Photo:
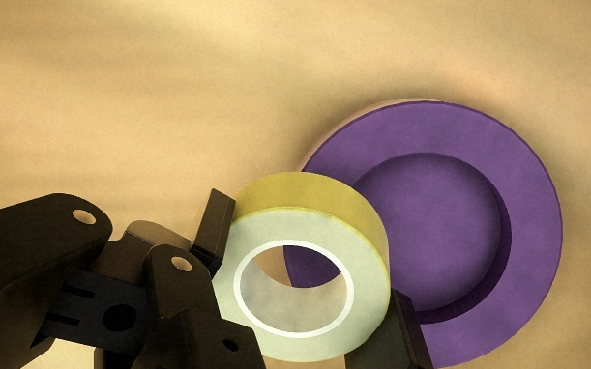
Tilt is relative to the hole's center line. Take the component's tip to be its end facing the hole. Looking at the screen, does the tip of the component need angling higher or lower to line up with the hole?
Lower
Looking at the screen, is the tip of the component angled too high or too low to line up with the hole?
Too high
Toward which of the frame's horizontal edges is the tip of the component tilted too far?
Toward the top edge
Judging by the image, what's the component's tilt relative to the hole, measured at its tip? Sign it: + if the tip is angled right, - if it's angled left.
5°
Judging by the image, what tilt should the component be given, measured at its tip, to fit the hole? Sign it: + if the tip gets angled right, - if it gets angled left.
-5°
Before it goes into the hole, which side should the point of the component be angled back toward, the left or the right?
It should be angled back toward the left.
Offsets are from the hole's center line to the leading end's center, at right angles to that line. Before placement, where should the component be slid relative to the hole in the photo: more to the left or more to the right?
It should be slid more to the right.
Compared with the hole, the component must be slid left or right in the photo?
Right
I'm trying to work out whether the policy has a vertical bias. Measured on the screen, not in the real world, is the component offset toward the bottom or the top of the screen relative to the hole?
Top
